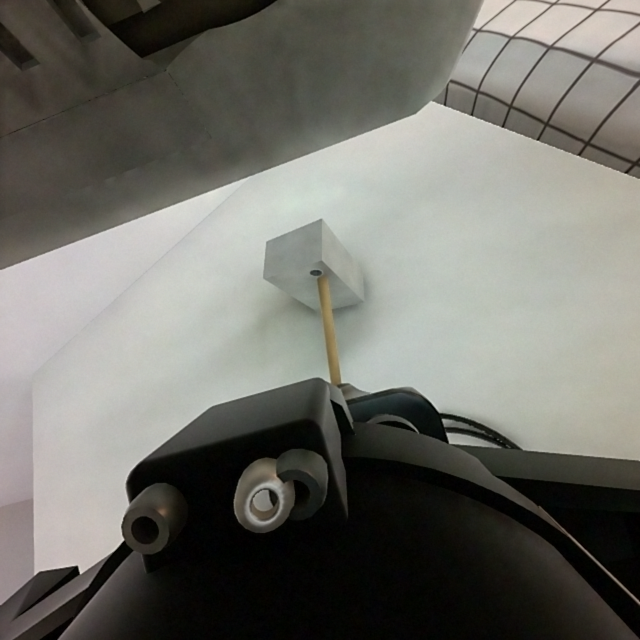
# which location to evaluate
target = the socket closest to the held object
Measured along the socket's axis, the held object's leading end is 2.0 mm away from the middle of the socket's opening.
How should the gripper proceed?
Swing the held object's rear end 6.8 degrees left, pivoting on its leading end. Shift the held object 3.8 mm left and 3.8 mm towards the camera. Then slide it straight in.
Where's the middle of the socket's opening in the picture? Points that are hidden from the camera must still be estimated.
[316, 272]
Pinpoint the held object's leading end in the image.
[322, 278]
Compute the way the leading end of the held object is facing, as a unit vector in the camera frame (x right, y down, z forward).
[-0.12, -0.93, 0.34]
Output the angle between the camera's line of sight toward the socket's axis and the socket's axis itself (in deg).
59.9 degrees
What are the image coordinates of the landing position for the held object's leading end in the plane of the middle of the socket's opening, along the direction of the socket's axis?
[322, 276]
